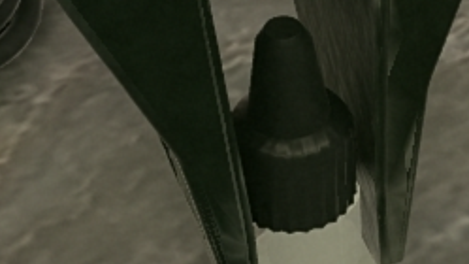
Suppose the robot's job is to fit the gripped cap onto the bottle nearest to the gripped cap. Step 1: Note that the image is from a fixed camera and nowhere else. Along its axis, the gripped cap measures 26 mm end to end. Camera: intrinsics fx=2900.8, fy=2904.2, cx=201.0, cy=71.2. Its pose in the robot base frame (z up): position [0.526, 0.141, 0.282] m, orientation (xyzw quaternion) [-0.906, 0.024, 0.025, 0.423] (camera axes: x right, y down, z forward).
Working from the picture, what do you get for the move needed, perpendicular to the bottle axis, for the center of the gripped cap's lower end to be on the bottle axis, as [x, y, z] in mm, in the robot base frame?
[2.1, 0.6, 0.0]

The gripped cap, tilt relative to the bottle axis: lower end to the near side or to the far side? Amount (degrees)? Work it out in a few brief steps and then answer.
Lower end at (294, 191)
20 mm back along its center line: (285, 64)
If it were straight, that would be at (286, 65)
The difference has a component of 1.5 px to the far side
At about 5.49 px/mm, that's 1.5 / 5.49 = 0.3 mm
Its top leans asin(0.3 / 20) = 1° that way, so its lower end points to the near side
Answer: near side, 1°

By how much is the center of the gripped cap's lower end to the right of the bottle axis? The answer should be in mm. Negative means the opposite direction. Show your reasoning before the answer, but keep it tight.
Lower end at (294, 191), bottle at (311, 192)
Gap along the axis ≈ 0.8 mm
Pushed straight on, it lands at (294, 196)
Its miss has a component of 17.1 px left
Scale that way ≈ 8.23 px/mm
Offset = 17.1 / 8.23 = 2.1 mm
Answer: -2.1

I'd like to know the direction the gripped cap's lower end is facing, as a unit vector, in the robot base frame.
[0.01, -0.01, -1.00]
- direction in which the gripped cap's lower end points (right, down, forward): [0.07, 0.77, 0.63]
